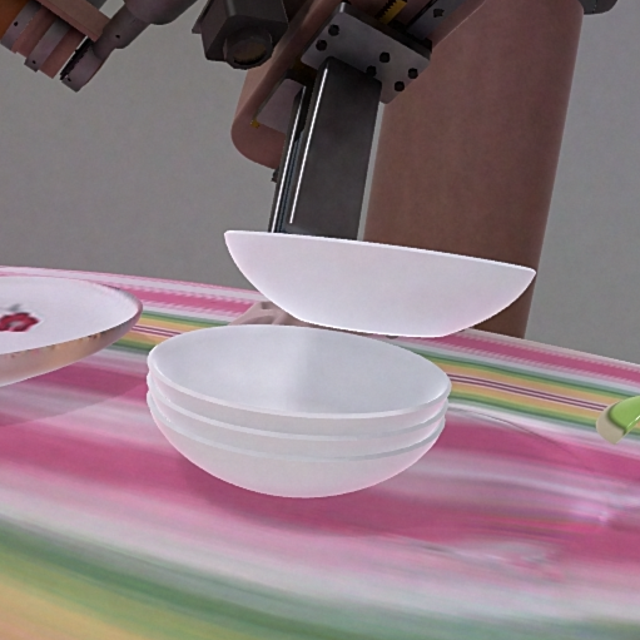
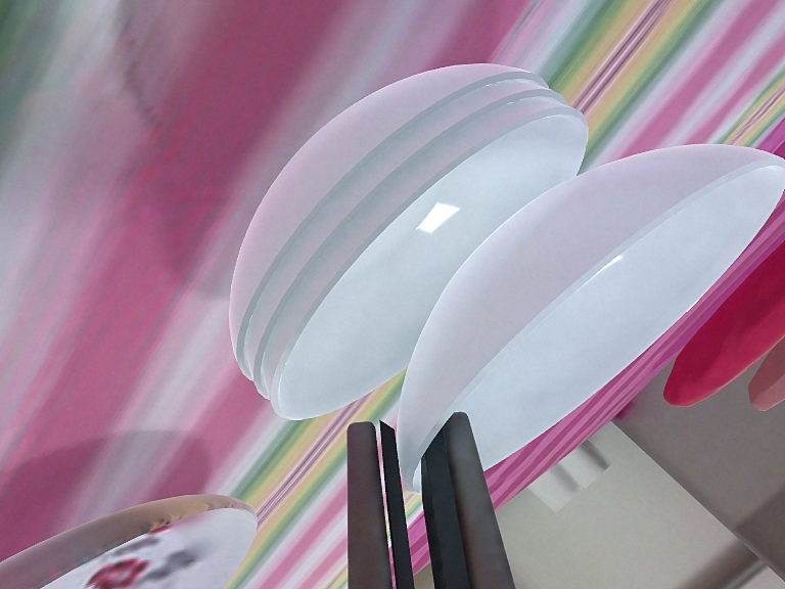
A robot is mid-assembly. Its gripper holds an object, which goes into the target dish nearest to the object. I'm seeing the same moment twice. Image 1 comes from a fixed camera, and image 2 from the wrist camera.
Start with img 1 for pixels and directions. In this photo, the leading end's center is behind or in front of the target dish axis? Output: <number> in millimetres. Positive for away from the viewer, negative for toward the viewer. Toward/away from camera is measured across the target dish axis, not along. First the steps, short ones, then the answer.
Img 1: leading end at (370, 323), target dish at (300, 361)
Img 2: leading end at (522, 258), target dish at (438, 276)
Let g be the gap along the axis, d the offset away from img 1's camera, and s the offset to the right in img 1
s ≈ 16.7 mm
In img 1 it looks 11.3 mm out along the axis: 0.96 g + 0.27 d - 0.01 s = 11.3
In img 2 it looks 12.3 mm across the axis (right is positive): -0.61 d + 0.8 s = 12.3
Solving: g = 11.5 mm, d = 1.7 mm
Final answer: 1.7
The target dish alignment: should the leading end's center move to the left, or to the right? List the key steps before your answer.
Leading end at (370, 323), target dish at (300, 361)
Gap along the axis ≈ 11.6 mm
Pushed straight in, it lands at (364, 366)
Its miss has a component of 64.5 px to the right
Scale that way ≈ 3.86 px/mm
Offset = 64.5 / 3.86 = 16.7 mm
Final answer: Left
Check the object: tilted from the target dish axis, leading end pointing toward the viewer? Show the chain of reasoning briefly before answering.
Leading end at (370, 323)
10 mm back along its center line: (375, 284)
If it were straight, that would be at (376, 285)
The difference has a component of 0.6 px away from the viewer
At about 0.59 px/mm, that's 0.6 / 0.59 = 1.0 mm
Its back end leans asin(1.0 / 10) = 6° that way, so its leading end points toward the viewer
Final answer: Yes
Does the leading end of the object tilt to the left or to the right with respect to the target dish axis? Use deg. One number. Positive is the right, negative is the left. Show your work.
Leading end at (370, 323)
10 mm back along its center line: (375, 284)
If it were straight, that would be at (376, 285)
The difference has a component of 0.3 px to the left
At about 3.96 px/mm, that's 0.3 / 3.96 = 0.1 mm
Its back end leans asin(0.1 / 10) = 1° that way, so its leading end points to the right
Final answer: 1
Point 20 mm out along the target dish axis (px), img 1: (309, 284)
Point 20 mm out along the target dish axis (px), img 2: (512, 352)
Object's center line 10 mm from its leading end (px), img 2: (561, 301)
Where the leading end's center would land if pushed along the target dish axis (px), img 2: (476, 213)
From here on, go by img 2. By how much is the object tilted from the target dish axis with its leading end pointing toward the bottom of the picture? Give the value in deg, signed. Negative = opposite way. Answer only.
-3
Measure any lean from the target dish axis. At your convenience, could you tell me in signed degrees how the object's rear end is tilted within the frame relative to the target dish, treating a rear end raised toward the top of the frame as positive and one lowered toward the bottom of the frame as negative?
-3°
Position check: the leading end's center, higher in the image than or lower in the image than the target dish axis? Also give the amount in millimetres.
12.8 mm higher
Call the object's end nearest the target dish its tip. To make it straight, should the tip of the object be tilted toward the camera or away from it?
The tip should be tilted 4° toward the camera.
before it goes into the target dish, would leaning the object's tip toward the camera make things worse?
no
